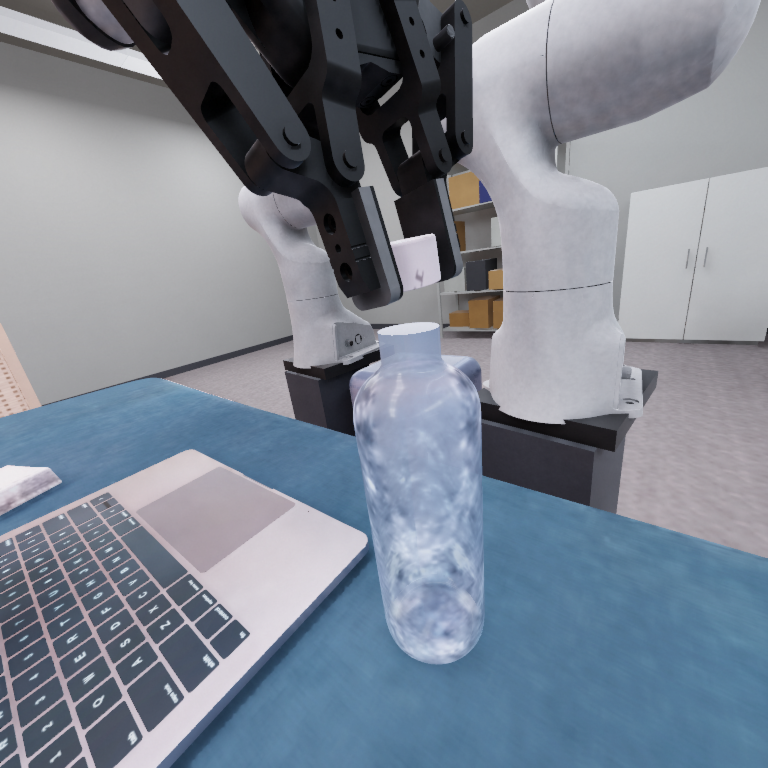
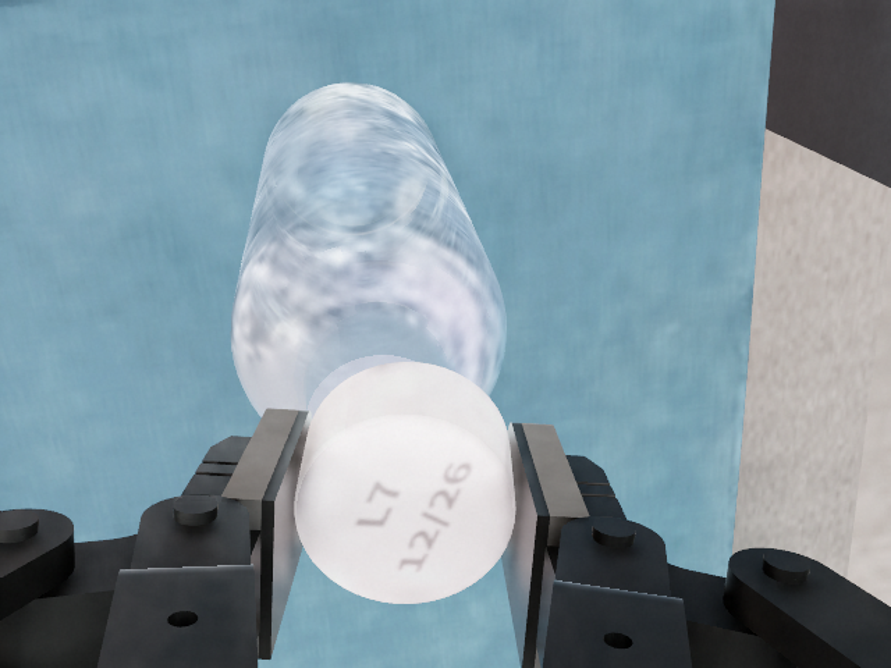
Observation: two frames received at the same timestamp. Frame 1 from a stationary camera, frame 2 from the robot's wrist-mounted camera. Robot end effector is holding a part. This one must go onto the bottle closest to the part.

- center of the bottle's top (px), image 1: (408, 328)
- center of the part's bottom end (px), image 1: (402, 286)
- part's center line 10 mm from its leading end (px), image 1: (398, 261)
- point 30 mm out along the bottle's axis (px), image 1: (400, 252)
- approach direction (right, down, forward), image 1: [0.12, 0.94, 0.32]
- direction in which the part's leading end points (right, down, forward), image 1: [0.20, 0.90, 0.39]
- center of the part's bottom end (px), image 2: (408, 453)
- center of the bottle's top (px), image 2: (380, 422)
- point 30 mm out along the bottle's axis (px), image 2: (394, 520)
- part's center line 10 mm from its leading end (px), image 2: (406, 487)
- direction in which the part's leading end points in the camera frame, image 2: [-0.02, -0.39, 0.92]
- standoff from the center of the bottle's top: 17.0 mm
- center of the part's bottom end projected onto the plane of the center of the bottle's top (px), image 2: (399, 403)
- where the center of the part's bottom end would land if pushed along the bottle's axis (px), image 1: (406, 326)
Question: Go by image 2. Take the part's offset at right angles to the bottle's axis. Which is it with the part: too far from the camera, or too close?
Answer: Too close to the camera, 3.1 mm.
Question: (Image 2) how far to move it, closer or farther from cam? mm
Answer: farther, 3.1 mm
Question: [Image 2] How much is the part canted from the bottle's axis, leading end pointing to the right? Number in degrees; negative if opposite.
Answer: 6
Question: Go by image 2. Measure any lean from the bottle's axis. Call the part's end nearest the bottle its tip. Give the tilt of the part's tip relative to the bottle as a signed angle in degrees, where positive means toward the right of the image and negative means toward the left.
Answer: +6°
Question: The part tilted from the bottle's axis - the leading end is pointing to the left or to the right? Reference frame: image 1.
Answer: right
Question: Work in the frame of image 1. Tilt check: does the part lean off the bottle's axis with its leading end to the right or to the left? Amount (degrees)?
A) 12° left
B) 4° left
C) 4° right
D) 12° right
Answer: C
